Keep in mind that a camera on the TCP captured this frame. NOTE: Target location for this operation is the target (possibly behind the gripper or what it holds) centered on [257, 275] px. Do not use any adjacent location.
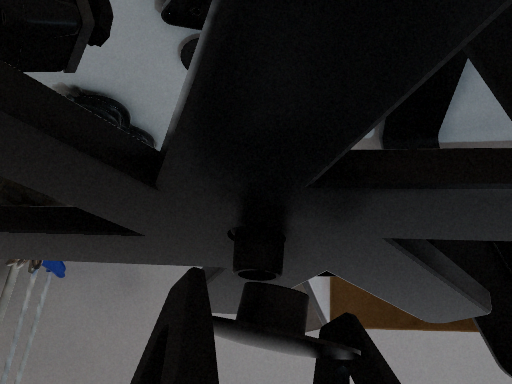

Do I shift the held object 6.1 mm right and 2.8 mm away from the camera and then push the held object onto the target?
Not yet. That move goes the wrong way. Swing the held object's tail end 8° right and 6° toward the camera, pivoting on its leading end. Move the held object 6.1 mm left and 2.8 mm away from the camera. Then push it straight on.
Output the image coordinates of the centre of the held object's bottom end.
[277, 289]
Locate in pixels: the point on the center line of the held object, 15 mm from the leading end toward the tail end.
[266, 343]
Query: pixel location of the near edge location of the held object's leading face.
[277, 285]
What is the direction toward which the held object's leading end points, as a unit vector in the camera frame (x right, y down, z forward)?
[0.21, -0.92, 0.32]
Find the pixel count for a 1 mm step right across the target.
3.4
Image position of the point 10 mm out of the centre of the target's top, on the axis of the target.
[254, 309]
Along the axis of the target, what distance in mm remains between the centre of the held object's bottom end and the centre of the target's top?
4.4 mm
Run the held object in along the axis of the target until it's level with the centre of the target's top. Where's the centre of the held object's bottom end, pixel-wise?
[278, 274]
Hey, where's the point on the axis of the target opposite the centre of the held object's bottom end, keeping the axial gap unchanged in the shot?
[255, 290]
